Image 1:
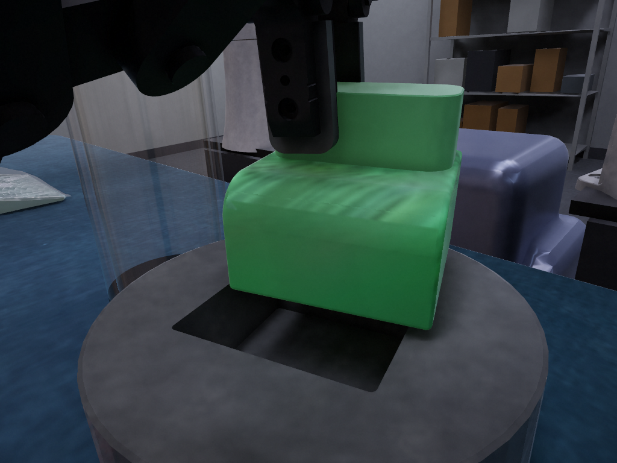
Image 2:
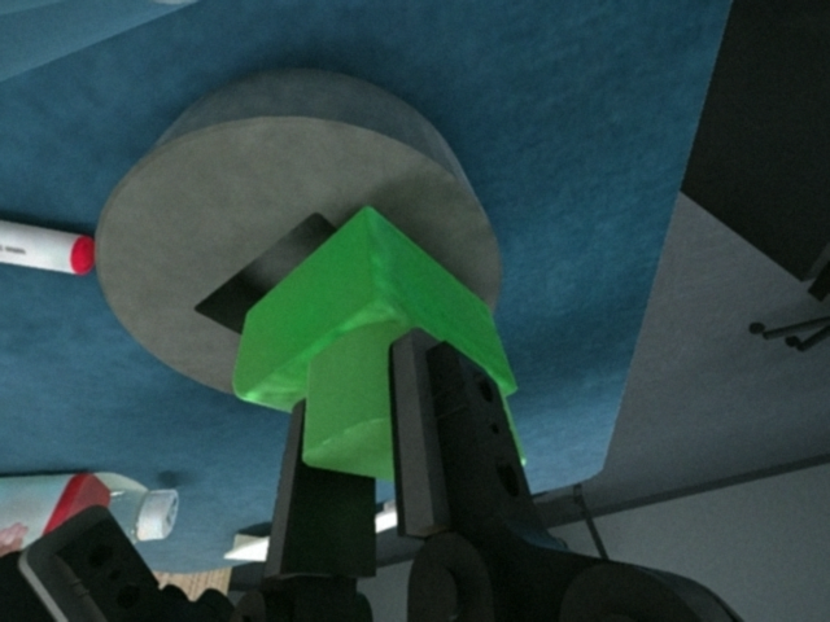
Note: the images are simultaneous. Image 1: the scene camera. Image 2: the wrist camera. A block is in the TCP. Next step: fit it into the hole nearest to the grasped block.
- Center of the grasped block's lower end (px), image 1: (349, 264)
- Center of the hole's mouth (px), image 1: (310, 302)
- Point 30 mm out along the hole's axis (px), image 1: (306, 217)
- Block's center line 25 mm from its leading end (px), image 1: (351, 199)
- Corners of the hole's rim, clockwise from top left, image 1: (169, 328), (273, 250), (432, 280), (375, 393)
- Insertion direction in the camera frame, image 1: [0.04, 0.93, 0.38]
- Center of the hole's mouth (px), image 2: (323, 315)
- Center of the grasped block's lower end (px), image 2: (374, 307)
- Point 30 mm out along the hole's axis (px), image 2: (319, 381)
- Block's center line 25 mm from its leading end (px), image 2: (379, 366)
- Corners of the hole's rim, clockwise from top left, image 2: (191, 309), (316, 209), (435, 319), (327, 380)
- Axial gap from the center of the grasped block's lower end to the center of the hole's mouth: 5.8 mm
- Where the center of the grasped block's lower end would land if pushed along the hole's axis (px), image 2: (373, 296)
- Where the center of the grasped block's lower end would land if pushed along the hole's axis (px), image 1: (349, 278)
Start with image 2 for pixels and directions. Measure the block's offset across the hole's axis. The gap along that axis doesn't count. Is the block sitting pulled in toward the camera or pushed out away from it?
Pulled in toward the camera, 9.5 mm.
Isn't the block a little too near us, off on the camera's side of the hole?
Yes
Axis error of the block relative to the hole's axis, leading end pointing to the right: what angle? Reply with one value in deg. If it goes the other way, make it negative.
0
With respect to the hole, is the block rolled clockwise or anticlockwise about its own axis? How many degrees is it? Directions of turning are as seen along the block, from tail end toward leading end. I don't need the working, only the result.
6 degrees anticlockwise
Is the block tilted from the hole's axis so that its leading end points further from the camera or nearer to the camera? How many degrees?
3 degrees nearer
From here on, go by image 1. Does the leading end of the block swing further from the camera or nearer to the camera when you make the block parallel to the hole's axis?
Nearer
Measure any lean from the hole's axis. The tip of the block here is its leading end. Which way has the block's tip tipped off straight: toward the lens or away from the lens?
Away from the lens, by 3°.
